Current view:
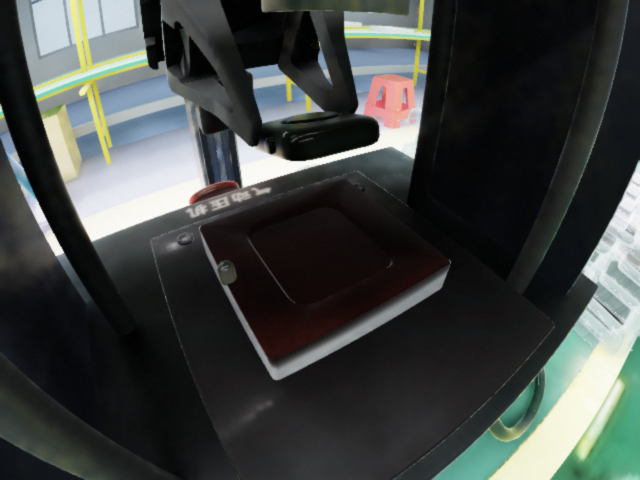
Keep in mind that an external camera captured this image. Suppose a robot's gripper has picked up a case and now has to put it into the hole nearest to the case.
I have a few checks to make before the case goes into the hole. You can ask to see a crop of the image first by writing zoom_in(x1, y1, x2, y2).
zoom_in(140, 10, 500, 370)
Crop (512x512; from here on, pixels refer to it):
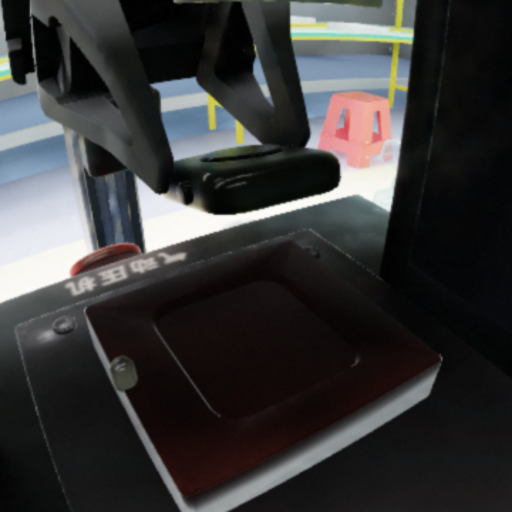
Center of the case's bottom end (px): (247, 191)
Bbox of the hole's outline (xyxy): [141, 265, 376, 428]
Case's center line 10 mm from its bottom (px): (242, 155)
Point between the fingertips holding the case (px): (237, 164)
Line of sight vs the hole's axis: 49.3 deg
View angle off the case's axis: 78.2 deg
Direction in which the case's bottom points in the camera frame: [0.12, 0.87, 0.48]

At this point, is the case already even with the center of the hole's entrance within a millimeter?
No
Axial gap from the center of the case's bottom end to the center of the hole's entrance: 34.9 mm
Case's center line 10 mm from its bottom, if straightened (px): (246, 157)
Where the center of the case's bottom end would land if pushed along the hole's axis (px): (247, 294)

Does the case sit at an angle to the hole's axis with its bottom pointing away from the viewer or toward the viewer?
Toward

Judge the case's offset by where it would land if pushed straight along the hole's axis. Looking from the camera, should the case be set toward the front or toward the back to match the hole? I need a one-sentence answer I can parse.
It should be set toward the front.

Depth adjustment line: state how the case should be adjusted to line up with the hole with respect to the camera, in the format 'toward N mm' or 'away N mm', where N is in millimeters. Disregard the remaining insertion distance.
toward 17.3 mm

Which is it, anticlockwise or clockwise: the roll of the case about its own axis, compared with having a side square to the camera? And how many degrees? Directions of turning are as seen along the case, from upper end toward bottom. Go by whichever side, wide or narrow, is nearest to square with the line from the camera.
Anticlockwise, 28.5 deg

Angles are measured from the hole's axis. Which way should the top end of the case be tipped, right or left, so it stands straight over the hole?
It should be tipped right.

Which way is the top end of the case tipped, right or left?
It's tipped left.

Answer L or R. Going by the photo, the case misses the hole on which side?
L
